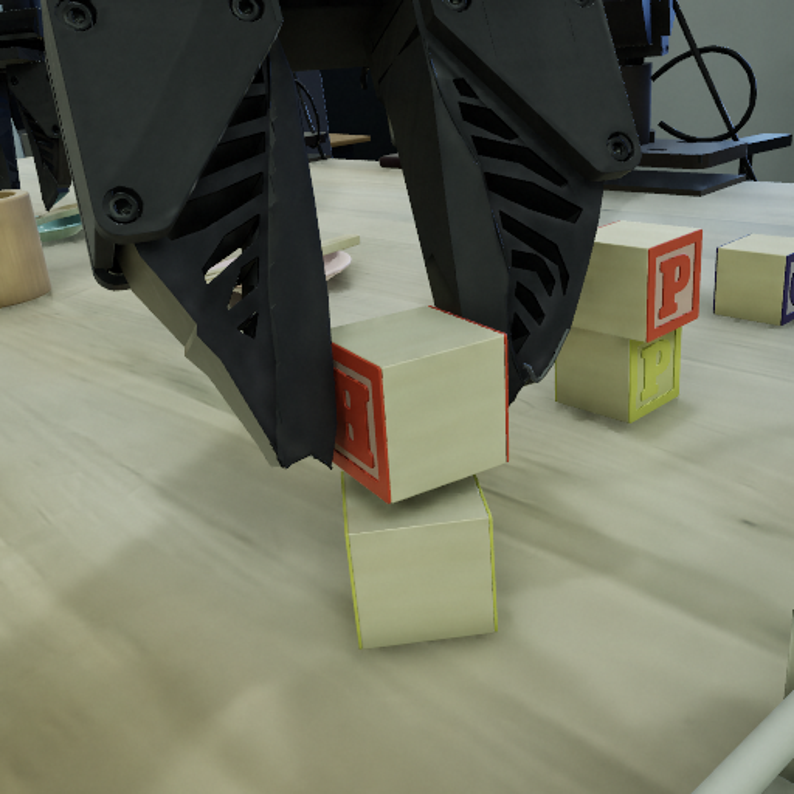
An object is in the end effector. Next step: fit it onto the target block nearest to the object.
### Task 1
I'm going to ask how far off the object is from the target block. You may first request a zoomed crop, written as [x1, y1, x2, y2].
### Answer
[320, 320, 610, 610]
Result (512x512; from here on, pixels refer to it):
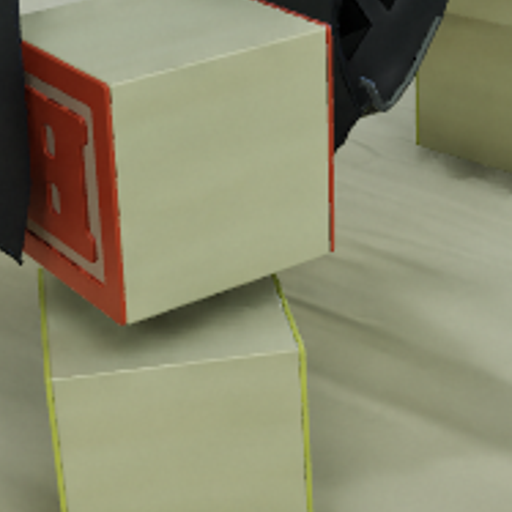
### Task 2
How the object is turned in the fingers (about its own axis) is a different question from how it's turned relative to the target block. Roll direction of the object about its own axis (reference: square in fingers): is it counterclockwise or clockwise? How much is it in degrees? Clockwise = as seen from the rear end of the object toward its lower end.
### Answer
8° counterclockwise
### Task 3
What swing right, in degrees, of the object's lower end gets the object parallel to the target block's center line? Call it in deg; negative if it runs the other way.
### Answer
+1
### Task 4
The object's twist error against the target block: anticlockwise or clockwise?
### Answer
The twist error is anticlockwise.
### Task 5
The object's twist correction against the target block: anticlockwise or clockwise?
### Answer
The twist correction is clockwise.
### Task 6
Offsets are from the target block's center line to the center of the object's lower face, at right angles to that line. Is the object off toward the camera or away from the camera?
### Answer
away from the camera
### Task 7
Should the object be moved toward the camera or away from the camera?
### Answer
toward the camera
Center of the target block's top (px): (162, 304)
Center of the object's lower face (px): (166, 246)
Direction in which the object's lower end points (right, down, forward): [0.06, 0.93, 0.37]
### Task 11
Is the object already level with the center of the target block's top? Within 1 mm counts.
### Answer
No
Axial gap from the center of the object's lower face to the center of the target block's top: 6 mm
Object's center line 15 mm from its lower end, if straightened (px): (157, 134)
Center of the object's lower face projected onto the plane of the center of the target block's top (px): (170, 288)
